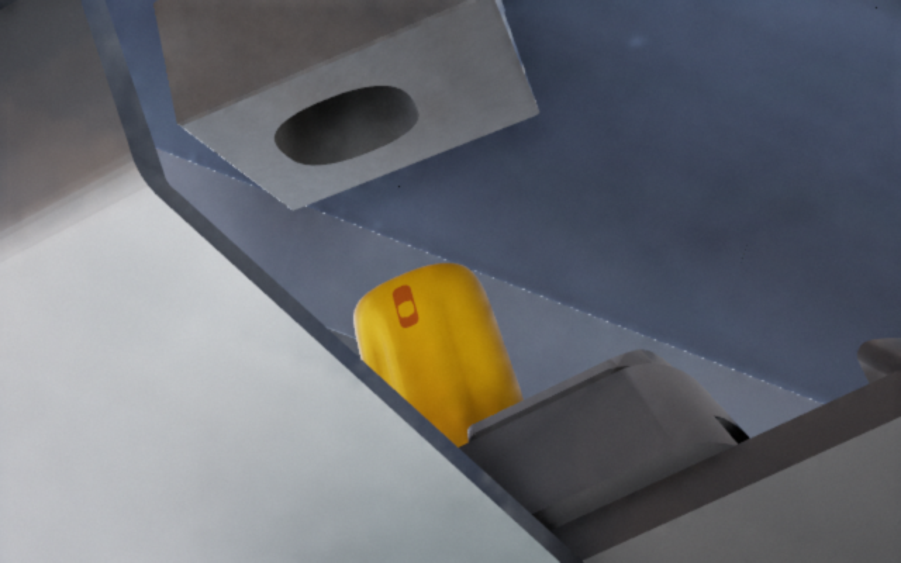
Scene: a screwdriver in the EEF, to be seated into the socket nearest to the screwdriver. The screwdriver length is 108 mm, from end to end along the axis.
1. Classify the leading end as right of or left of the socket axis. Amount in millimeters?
Right, 4.4 mm
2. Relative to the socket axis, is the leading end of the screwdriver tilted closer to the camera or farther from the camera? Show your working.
If it were straight, the screwdriver would be seen about 71° from end-on
It's seen about 59° from end-on
Its tail end leans 71 - 59 = 12° closer to the camera, so its leading end points farther from the camera
=> Farther
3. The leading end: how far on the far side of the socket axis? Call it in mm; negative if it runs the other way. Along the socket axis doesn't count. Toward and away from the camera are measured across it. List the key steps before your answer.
Leading end at [416, 293], socket at [348, 127]
Gap along the axis ≈ 31.3 mm
Pushed straight in, it lands at [379, 161]
Its miss has a component of 40.0 px farther from the camera
Scale that way ≈ 2.38 px/mm
Offset = 40.0 / 2.38 = 16.8 mm
=> +16.8
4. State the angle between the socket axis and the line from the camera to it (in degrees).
60°
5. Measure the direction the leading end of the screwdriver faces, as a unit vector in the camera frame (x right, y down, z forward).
[-0.26, -0.81, 0.52]
